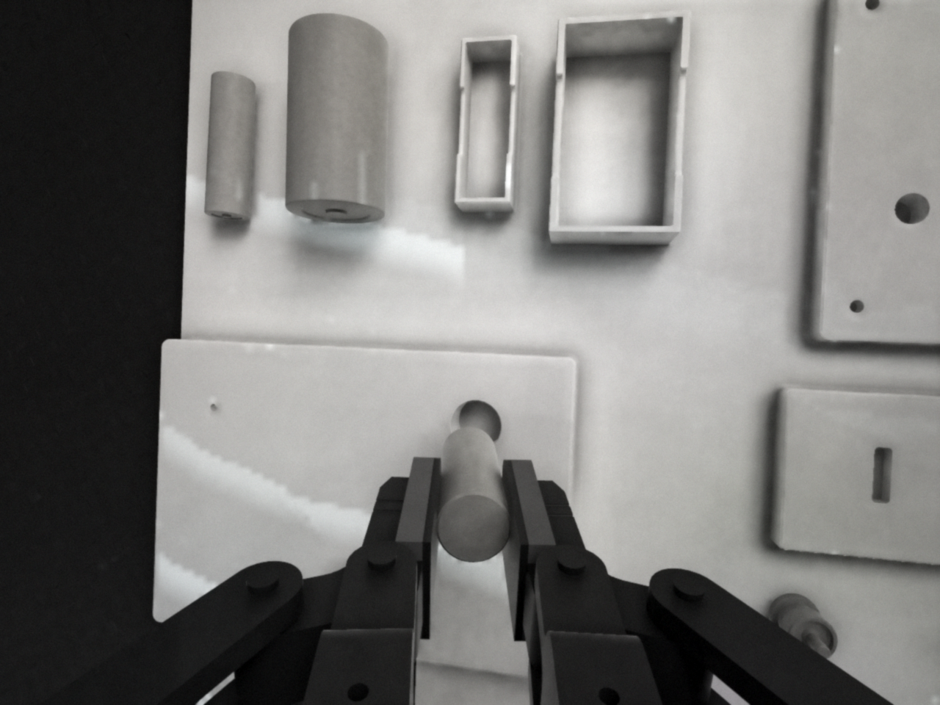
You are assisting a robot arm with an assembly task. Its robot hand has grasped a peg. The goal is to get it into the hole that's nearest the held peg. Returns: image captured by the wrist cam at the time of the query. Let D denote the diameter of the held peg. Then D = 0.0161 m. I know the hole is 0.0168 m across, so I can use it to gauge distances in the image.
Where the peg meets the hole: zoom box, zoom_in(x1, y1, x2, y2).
zoom_in(340, 360, 520, 540)
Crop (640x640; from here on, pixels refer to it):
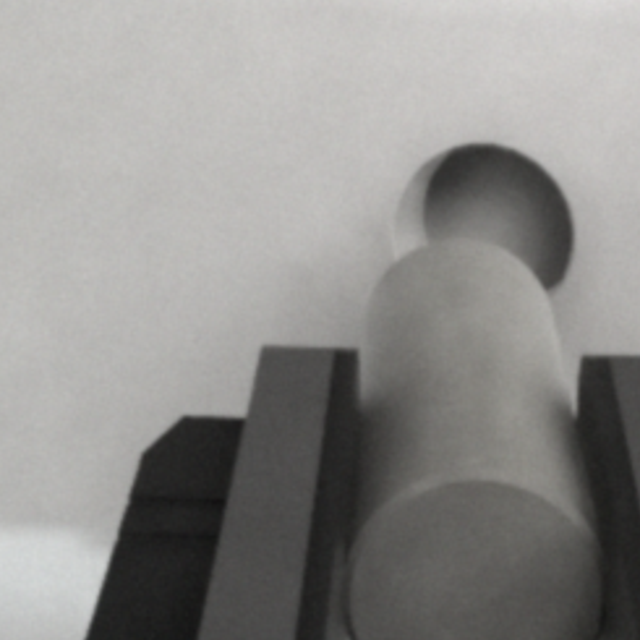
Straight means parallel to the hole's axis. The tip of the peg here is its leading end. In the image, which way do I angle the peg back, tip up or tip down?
Tip down
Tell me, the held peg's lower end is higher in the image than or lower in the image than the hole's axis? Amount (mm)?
6 mm lower
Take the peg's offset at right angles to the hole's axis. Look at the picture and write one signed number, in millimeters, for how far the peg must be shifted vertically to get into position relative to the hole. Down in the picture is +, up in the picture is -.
-6 mm
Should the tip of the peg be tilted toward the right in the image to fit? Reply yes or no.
yes
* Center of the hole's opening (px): (481, 235)
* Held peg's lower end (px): (458, 328)
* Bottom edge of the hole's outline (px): (481, 326)
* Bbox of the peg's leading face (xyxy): [363, 237, 552, 419]
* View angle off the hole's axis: 13°
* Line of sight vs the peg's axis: 19°
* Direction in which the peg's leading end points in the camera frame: [-0.02, -0.15, 0.99]
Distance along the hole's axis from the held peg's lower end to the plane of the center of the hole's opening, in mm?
Hard to tell when looking along the axis: probably 0 to 18 mm. A look from the side would settle it.
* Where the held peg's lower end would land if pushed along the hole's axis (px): (489, 297)
